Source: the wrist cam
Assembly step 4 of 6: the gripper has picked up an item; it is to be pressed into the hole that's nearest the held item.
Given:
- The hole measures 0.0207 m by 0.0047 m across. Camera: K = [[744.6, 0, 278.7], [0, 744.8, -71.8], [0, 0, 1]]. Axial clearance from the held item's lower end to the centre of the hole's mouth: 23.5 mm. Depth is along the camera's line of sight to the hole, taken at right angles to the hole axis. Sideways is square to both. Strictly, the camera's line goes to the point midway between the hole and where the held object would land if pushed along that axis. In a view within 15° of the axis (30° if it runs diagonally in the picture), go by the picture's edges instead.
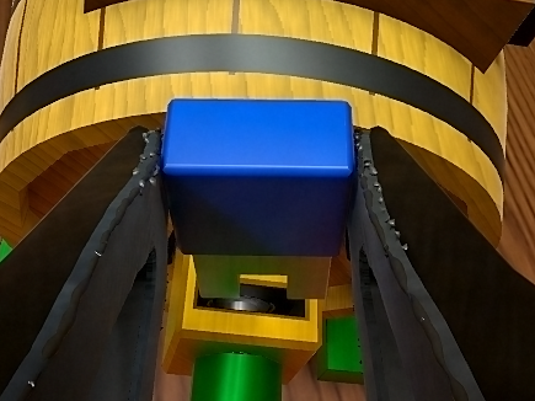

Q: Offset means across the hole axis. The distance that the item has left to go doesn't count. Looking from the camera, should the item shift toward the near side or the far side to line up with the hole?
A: Far side
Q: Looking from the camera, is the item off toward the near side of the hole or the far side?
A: Near side
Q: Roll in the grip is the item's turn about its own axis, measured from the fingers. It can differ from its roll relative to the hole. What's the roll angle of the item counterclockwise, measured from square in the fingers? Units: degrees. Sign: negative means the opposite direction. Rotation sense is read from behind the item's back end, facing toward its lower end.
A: -1
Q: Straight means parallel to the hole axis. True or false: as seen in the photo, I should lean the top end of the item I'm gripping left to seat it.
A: False
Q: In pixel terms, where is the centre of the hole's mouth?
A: (252, 296)
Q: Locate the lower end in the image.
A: (263, 292)
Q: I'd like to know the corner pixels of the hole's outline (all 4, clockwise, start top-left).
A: (199, 275), (306, 287), (306, 317), (195, 306)
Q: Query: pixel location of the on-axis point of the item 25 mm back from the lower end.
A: (261, 227)
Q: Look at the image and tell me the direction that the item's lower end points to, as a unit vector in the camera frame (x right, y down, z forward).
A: [0.00, 0.71, 0.71]
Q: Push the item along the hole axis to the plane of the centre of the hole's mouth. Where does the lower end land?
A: (239, 334)
